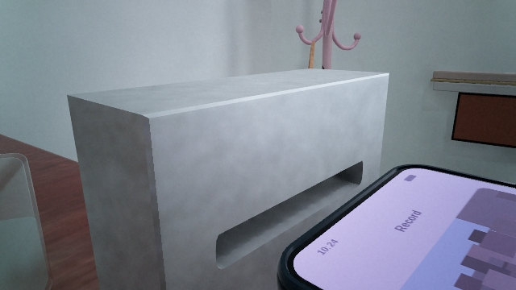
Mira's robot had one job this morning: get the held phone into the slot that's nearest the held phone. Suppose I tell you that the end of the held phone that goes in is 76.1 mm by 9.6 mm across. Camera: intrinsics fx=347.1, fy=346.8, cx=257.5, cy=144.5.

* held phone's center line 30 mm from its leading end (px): (456, 251)
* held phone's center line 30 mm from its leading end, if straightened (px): (456, 251)
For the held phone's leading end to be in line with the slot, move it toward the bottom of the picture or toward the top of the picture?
down
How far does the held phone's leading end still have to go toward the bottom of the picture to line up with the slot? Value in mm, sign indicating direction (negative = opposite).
1.9
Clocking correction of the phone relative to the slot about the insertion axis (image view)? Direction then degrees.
CW 5 deg
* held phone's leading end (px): (346, 211)
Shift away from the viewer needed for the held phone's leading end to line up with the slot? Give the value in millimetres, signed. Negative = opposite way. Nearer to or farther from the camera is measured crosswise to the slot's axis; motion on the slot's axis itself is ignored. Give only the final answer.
0.9
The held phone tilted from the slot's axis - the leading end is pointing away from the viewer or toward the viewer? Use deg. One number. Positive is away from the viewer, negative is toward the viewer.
2
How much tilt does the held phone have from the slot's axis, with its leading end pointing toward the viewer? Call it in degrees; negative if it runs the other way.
-2
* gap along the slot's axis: 14.3 mm
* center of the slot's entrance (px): (306, 203)
